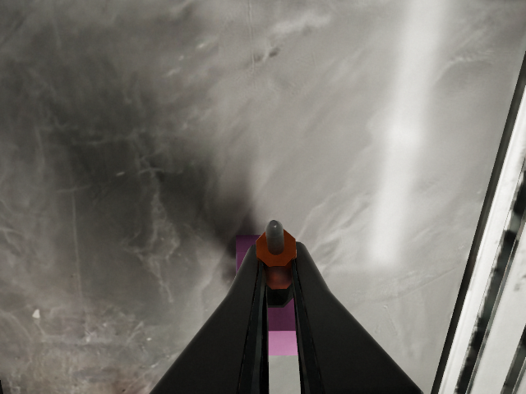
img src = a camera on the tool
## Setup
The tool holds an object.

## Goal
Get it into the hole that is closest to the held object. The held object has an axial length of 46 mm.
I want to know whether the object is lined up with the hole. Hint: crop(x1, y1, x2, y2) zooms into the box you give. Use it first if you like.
crop(210, 160, 380, 330)
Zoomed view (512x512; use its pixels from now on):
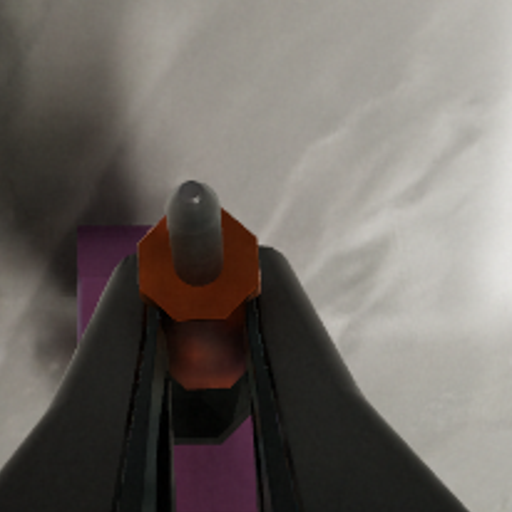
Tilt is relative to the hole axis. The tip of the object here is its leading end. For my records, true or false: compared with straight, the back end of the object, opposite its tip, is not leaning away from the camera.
True
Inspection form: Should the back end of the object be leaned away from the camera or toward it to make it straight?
The back end should be leaned 8° away from the camera.
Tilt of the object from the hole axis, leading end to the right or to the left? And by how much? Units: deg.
5 degrees right
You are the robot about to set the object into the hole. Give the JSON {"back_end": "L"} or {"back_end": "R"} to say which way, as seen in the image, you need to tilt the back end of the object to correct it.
{"back_end": "R"}
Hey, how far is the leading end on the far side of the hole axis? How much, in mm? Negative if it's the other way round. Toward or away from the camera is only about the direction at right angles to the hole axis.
-2
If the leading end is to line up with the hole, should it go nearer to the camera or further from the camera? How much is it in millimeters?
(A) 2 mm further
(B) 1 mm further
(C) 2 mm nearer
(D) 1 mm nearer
A
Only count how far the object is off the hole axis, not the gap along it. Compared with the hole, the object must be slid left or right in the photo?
Left
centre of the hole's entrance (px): (192, 384)
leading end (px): (206, 337)
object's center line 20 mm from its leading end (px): (200, 283)
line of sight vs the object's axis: 16 degrees
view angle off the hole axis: 22 degrees
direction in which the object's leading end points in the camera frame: [0.06, 0.41, 0.91]
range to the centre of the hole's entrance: 20.6 cm
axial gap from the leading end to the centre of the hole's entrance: 20 mm
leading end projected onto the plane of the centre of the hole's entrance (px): (194, 403)
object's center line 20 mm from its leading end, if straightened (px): (220, 260)
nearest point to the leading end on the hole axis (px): (204, 318)
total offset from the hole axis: 2 mm
